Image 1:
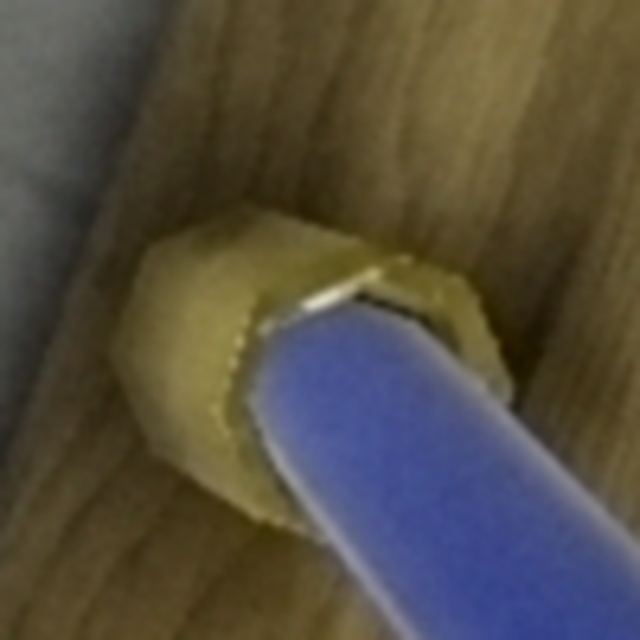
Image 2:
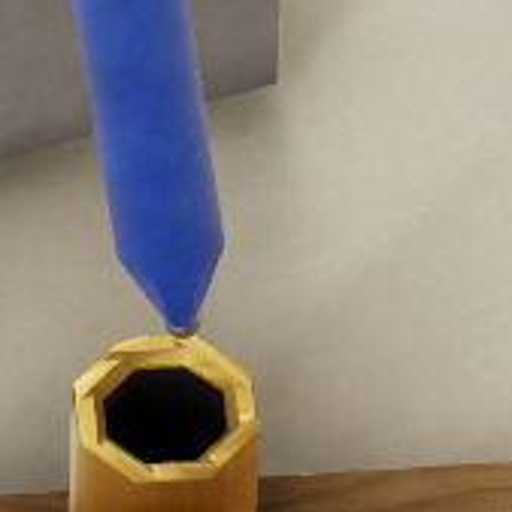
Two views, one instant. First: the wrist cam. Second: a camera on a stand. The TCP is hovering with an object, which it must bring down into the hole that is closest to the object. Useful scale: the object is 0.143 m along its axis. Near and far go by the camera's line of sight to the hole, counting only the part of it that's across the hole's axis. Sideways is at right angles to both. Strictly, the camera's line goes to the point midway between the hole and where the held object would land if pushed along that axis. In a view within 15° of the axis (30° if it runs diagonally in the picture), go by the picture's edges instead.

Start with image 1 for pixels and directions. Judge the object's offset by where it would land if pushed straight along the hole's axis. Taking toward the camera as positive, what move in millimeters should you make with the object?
-6.6 mm
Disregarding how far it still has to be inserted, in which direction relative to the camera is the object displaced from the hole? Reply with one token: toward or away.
toward
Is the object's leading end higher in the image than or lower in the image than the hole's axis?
higher
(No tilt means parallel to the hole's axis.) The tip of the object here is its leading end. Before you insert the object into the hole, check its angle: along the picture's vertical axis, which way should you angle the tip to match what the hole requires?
Down
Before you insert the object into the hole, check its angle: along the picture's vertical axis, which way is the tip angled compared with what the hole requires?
Up
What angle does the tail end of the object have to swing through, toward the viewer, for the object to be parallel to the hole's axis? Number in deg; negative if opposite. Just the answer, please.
0
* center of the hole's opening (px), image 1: (365, 399)
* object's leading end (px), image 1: (293, 331)
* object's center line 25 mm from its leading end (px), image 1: (386, 440)
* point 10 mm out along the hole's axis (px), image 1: (413, 423)
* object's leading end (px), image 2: (184, 331)
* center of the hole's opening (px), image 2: (166, 407)
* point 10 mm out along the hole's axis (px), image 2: (167, 343)
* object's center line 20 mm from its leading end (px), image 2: (163, 199)
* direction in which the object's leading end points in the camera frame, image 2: [0.12, 0.61, 0.78]
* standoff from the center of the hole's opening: 3.0 mm
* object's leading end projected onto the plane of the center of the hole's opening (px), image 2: (184, 350)
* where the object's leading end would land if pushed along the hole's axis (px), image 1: (279, 325)
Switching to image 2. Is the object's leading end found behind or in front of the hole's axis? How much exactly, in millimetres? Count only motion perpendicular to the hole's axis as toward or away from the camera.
behind, 6.7 mm
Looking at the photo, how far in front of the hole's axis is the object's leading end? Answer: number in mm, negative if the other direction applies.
-6.7
